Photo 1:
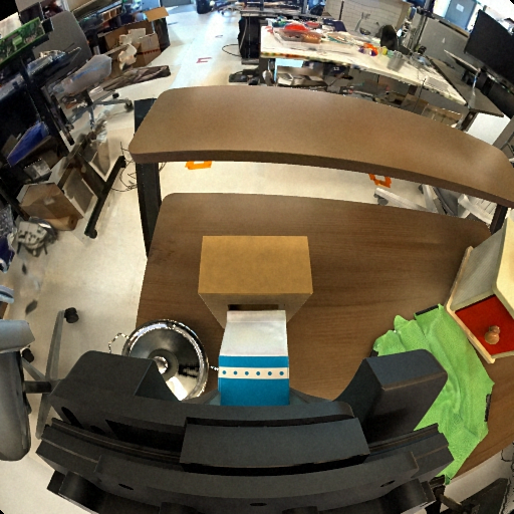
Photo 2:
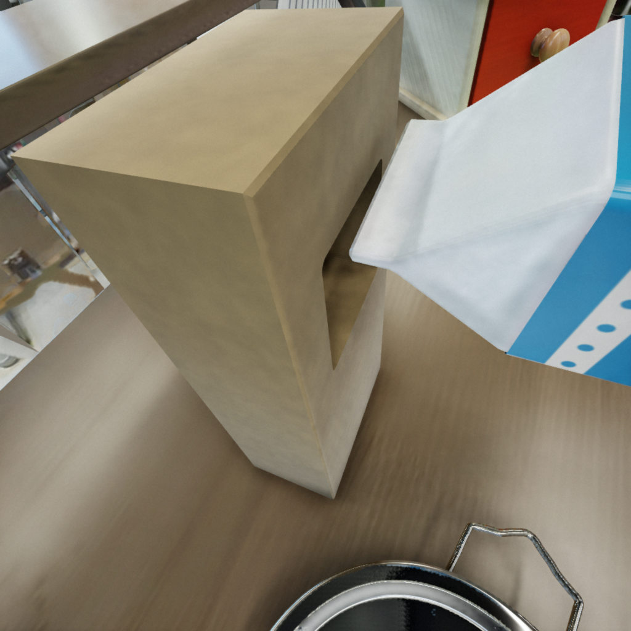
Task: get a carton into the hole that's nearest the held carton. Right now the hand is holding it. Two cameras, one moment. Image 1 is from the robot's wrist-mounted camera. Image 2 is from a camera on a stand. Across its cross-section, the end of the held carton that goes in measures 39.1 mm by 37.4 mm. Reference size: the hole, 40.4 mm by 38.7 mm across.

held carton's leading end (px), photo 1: (255, 310)
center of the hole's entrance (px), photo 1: (255, 310)
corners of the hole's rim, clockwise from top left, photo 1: (226, 304), (285, 304), (279, 315), (230, 315)
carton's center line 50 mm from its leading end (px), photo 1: (256, 387)
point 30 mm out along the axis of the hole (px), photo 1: (255, 350)
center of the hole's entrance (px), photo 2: (356, 269)
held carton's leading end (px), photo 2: (380, 182)
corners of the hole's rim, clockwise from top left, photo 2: (382, 154), (377, 268), (333, 373), (319, 268)
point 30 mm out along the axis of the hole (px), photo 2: (483, 296)
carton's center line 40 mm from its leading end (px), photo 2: (622, 216)
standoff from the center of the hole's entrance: 5.2 mm
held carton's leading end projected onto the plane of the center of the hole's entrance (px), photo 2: (354, 179)
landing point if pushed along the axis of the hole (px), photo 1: (255, 302)
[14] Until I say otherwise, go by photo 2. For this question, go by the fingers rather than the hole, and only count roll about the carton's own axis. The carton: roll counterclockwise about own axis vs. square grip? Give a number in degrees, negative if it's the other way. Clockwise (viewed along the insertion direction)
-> 7.6
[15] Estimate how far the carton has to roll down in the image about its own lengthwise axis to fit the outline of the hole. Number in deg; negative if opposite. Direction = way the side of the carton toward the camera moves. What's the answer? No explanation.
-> -8.1
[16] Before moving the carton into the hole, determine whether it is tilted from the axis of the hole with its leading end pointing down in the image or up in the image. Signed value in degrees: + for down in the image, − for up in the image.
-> -0.4
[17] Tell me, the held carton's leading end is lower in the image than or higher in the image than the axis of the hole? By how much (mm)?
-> higher, 19.0 mm
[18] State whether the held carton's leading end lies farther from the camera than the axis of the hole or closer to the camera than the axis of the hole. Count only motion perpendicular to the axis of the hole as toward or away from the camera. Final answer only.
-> closer
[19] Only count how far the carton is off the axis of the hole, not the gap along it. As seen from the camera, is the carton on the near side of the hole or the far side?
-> near
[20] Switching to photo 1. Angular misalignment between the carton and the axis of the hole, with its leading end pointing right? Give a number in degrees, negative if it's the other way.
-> 0.3
